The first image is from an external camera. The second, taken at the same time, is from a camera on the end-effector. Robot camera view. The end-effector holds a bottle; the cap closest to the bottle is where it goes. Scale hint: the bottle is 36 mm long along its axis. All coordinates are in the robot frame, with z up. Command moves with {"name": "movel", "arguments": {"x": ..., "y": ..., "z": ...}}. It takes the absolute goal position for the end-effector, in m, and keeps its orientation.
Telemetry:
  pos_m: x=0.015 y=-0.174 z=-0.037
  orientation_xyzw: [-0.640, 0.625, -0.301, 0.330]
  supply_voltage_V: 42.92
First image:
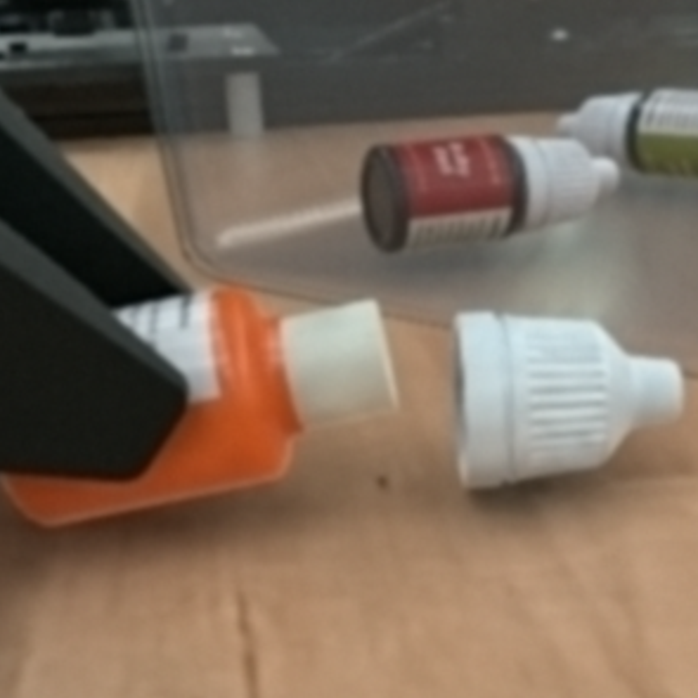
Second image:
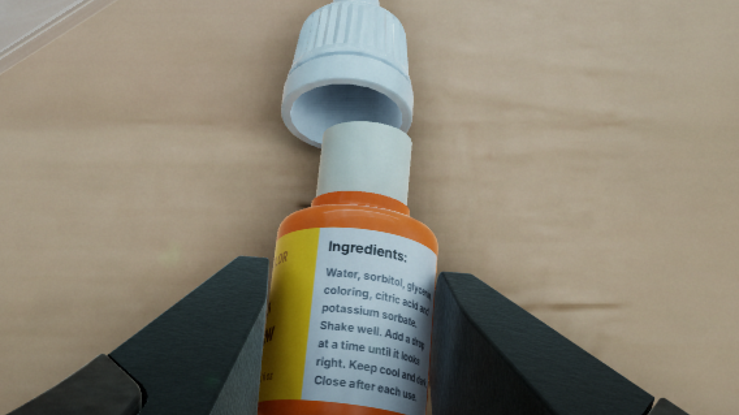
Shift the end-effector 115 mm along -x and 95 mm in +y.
{"name": "movel", "arguments": {"x": -0.100, "y": -0.079, "z": -0.037}}
